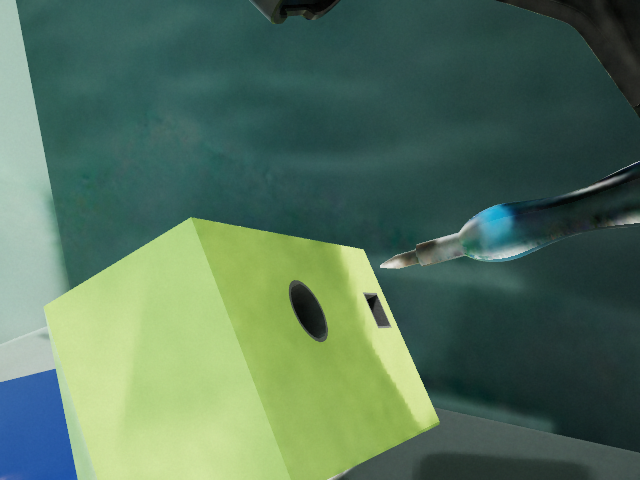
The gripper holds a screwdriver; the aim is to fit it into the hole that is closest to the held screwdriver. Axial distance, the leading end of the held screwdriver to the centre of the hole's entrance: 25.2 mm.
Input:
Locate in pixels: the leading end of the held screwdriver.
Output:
[380, 266]
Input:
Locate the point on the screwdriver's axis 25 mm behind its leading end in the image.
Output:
[469, 242]
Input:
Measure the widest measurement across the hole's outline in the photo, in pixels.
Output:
61
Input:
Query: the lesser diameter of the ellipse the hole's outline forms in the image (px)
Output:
24
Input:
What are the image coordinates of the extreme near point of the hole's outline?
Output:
[297, 316]
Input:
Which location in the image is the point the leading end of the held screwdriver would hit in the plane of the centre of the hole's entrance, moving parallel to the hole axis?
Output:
[304, 305]
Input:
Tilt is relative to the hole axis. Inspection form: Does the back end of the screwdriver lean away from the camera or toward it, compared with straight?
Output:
The back end leans 2° toward the camera.
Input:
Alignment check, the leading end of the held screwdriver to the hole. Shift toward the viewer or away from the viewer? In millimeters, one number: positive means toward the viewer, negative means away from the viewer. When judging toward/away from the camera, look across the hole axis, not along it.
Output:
-1.1
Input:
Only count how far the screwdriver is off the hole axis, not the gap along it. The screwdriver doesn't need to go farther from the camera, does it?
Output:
Yes, it does.
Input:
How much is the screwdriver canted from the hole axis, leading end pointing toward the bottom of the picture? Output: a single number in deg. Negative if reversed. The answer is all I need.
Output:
-12
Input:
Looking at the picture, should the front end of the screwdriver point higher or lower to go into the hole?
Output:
lower
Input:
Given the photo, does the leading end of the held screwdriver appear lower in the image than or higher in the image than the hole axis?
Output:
higher
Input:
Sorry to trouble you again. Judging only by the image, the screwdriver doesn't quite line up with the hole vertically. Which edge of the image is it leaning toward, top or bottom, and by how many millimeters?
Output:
Top, 1.8 mm
